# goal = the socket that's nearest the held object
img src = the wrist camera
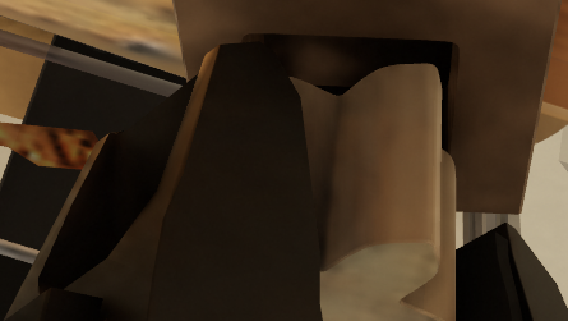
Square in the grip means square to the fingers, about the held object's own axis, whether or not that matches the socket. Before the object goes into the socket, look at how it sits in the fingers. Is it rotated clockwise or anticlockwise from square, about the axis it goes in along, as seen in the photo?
It's rotated clockwise from square.
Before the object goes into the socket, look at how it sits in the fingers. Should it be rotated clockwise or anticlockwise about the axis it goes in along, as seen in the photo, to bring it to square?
It should be rotated anticlockwise.
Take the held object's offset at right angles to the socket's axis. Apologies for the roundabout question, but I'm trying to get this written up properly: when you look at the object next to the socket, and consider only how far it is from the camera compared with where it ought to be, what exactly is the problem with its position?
It's too far from the camera
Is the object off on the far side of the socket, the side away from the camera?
Yes
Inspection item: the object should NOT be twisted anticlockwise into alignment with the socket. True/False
True
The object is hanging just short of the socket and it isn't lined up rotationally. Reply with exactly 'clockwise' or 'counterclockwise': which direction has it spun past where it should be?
counterclockwise
